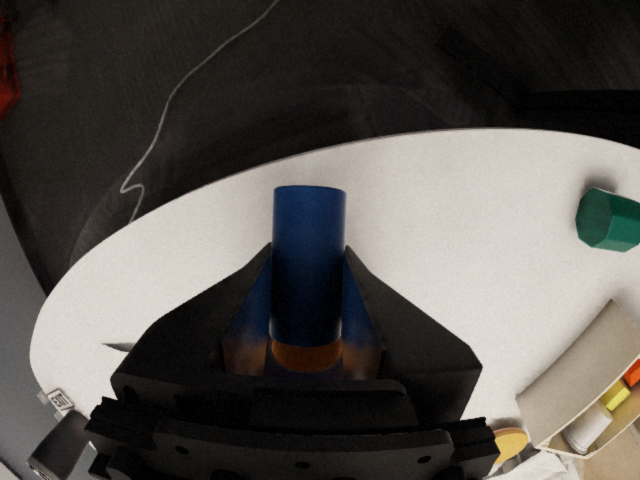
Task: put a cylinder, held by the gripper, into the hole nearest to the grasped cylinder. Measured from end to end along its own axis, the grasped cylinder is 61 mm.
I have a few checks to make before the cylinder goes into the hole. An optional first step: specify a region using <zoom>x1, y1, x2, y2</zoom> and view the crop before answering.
<zoom>150, 150, 430, 430</zoom>
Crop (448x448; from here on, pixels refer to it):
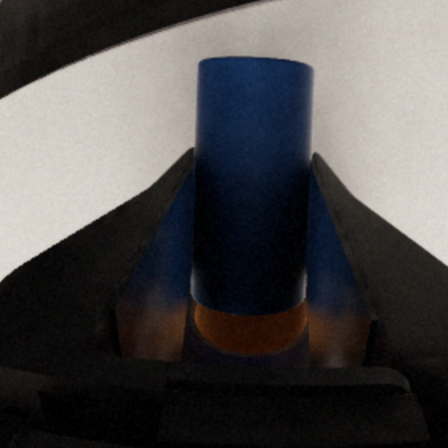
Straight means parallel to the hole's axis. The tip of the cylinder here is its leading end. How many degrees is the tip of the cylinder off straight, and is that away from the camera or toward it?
21°, toward the camera
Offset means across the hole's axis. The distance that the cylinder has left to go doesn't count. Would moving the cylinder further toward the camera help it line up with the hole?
No
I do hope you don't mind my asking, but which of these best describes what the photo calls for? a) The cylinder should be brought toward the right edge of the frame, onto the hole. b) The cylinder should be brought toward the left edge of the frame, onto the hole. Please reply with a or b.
a
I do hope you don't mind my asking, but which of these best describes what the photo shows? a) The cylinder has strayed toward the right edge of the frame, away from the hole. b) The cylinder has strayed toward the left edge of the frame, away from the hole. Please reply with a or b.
b
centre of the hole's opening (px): [251, 314]
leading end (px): [248, 297]
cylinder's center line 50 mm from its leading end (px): [255, 106]
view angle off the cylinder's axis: 71°
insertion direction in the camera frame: [-0.06, 0.92, 0.38]
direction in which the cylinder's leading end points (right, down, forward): [-0.04, 1.00, 0.03]
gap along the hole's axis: 8.3 mm
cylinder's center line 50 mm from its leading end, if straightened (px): [257, 117]
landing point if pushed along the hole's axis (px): [247, 320]
